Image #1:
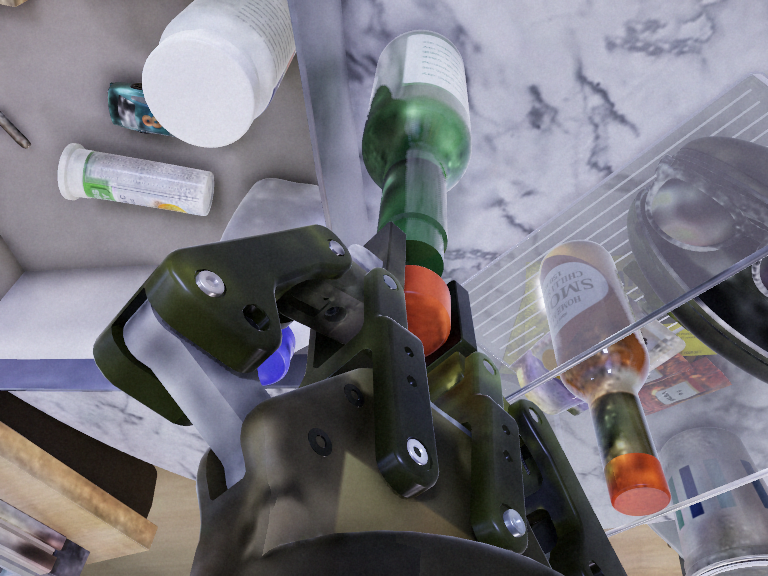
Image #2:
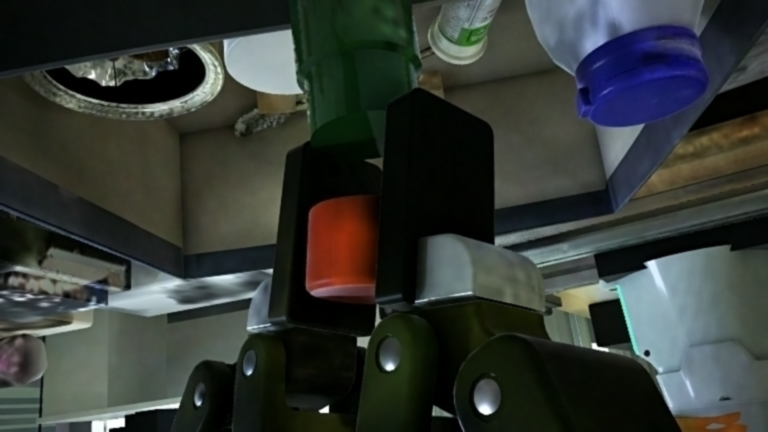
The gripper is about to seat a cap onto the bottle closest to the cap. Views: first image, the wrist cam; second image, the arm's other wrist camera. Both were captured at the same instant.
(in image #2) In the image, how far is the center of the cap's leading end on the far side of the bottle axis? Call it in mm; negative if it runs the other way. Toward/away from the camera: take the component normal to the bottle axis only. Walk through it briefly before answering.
Image #2: leading end at x=377, y=215, bottle at x=367, y=137
Image #1: leading end at x=409, y=299, bottle at x=410, y=266
Let g be the gap along the axis, d the offset away from image #2's camera, and s the offset to the right in image #2
s ≈ 0.1 mm
In image #2 it looks 14.7 mm out along the axis: 0.91 g + 0.42 d = 14.7
In image #1 it looks 0.4 mm across the axis (right is positive): -1.0 d = 0.4
Solving: g = 16.3 mm, d = -0.4 mm
=> -0.4
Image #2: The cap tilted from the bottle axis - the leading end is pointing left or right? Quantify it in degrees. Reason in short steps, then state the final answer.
Leading end at x=377, y=215
10 mm back along its center line: x=376, y=267
If it were straight, that would be at x=384, y=266
The difference has a component of 7.4 px left
At about 5.42 px/mm, that's 7.4 / 5.42 = 1.4 mm
Its rear end leans asin(1.4 / 10) = 8° that way, so its leading end points right
=> right, 8 degrees
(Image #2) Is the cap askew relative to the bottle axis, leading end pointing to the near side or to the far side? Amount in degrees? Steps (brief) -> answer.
Leading end at x=377, y=215
10 mm back along its center line: x=376, y=267
If it were straight, that would be at x=384, y=266
The difference has a component of 0.3 px to the far side
At about 1.23 px/mm, that's 0.3 / 1.23 = 0.2 mm
Its rear end leans asin(0.2 / 10) = 1° that way, so its leading end points to the near side
=> near side, 1 degree
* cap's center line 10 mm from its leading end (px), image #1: x=408, y=317
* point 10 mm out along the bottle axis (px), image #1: x=409, y=285
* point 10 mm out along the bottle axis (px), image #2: x=373, y=184
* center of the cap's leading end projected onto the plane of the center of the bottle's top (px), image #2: x=368, y=136
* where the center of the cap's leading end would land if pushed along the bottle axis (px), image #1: x=411, y=267
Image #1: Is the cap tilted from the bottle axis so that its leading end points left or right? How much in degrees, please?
right, 2 degrees
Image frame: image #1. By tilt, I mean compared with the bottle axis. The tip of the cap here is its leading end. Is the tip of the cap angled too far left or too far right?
Too far right
